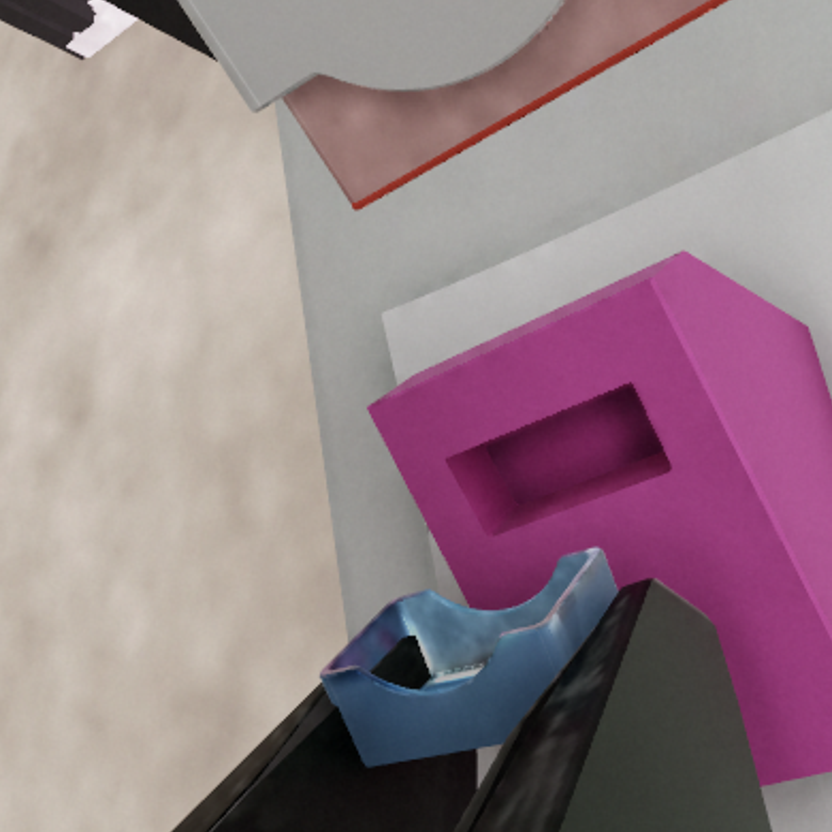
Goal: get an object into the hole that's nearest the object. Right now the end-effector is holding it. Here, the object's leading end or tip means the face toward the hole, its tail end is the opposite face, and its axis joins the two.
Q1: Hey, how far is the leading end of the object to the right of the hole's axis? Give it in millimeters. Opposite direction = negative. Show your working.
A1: Leading end at [513, 616], hole at [555, 464]
Gap along the axis ≈ 21.4 mm
Pushed straight in, it lands at [583, 524]
Its miss has a component of 30.5 px to the right
Scale that way ≈ 8.94 px/mm
Offset = 30.5 / 8.94 = 3.4 mm
=> 3.4
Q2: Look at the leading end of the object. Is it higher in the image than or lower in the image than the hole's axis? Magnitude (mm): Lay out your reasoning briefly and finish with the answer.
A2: Leading end at [513, 616], hole at [555, 464]
Gap along the axis ≈ 21.4 mm
Pushed straight in, it lands at [583, 524]
Its miss has a component of 55.4 px toward the bottom of the picture
Scale that way ≈ 8.5 px/mm
Offset = 55.4 / 8.5 = 6.5 mm
=> Lower, 6.5 mm
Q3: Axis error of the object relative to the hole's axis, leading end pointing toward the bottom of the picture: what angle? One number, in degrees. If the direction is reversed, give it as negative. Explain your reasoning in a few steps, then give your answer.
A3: Leading end at [513, 616]
10 mm back along its center line: [471, 670]
If it were straight, that would be at [471, 670]
The difference has a component of 0.6 px toward the top of the picture
At about 10.23 px/mm, that's 0.6 / 10.23 = 0.1 mm
Its tail end leans asin(0.1 / 10) = 1° that way, so its leading end points toward the bottom of the picture
=> 1
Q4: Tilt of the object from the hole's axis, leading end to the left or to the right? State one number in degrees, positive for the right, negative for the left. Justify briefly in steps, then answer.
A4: Leading end at [513, 616]
10 mm back along its center line: [471, 670]
If it were straight, that would be at [471, 670]
The difference has a component of 0.1 px to the left
At about 11.02 px/mm, that's 0.1 / 11.02 = 0.0 mm
Its tail end leans asin(0.0 / 10) = 0° that way
=> 0
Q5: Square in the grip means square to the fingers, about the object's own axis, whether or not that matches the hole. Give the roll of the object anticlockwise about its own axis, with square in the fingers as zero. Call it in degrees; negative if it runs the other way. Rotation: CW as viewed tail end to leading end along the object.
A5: 0
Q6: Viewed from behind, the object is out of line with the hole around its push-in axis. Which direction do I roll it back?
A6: Counterclockwise
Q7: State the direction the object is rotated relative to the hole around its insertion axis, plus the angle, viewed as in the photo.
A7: clockwise, 4°
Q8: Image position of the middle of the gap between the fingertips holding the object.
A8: [486, 606]
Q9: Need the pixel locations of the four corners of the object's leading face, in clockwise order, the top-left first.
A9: [393, 597], [605, 543], [645, 637], [430, 682]
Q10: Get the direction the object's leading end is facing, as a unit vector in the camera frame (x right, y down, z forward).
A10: [0.42, -0.24, 0.88]
